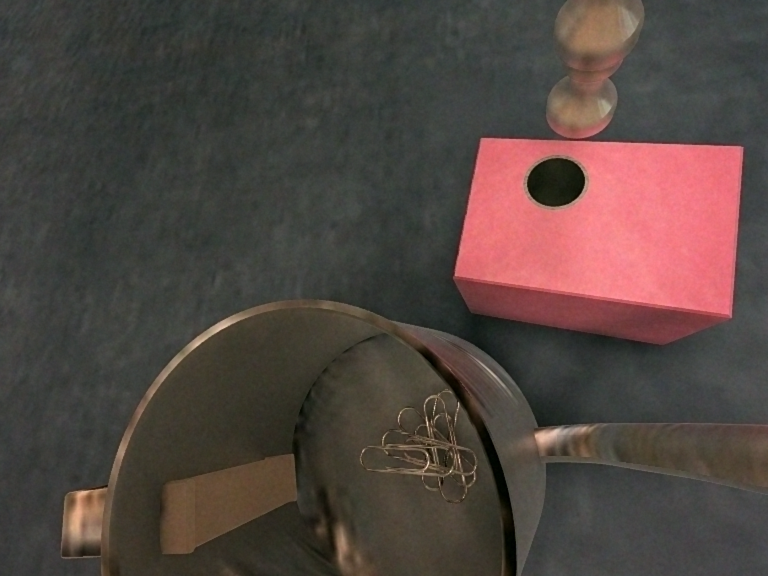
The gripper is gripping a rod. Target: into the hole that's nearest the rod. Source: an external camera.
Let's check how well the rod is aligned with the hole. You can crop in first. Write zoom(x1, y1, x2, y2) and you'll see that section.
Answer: zoom(410, 0, 720, 310)
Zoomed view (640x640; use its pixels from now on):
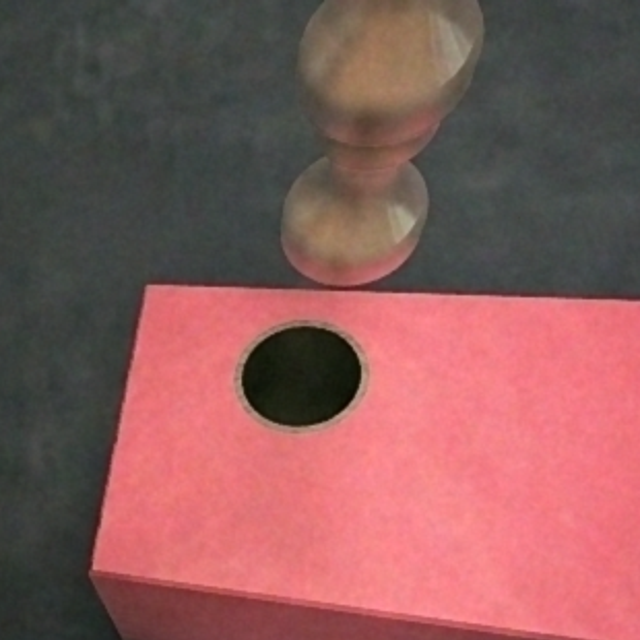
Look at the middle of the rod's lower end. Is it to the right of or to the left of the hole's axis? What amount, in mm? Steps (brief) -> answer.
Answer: Lower end at (347, 234), hole at (300, 375)
Gap along the axis ≈ 21.3 mm
Pushed straight in, it lands at (321, 358)
Its miss has a component of 17.7 px right
Scale that way ≈ 9.96 px/mm
Offset = 17.7 / 9.96 = 1.8 mm
Answer: right, 1.8 mm
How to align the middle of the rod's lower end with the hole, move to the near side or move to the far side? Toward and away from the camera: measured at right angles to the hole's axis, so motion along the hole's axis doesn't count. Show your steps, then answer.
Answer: Lower end at (347, 234), hole at (300, 375)
Gap along the axis ≈ 21.3 mm
Pushed straight in, it lands at (321, 358)
Its miss has a component of 19.2 px to the far side
Scale that way ≈ 8.63 px/mm
Offset = 19.2 / 8.63 = 2.2 mm
Answer: near side
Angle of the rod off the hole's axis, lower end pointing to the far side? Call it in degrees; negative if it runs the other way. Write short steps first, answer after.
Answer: If it were straight, the rod would be seen about 35° from end-on
It's seen about 36° from end-on
Its tail end leans 36 - 35 = 1° to the far side, so its lower end points to the near side
Answer: -1
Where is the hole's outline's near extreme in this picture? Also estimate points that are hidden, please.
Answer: (290, 427)
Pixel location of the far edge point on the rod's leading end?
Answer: (358, 179)
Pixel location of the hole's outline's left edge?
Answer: (242, 370)
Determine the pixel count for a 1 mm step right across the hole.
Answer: 9.9
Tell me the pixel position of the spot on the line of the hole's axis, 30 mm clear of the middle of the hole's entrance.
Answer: (332, 188)
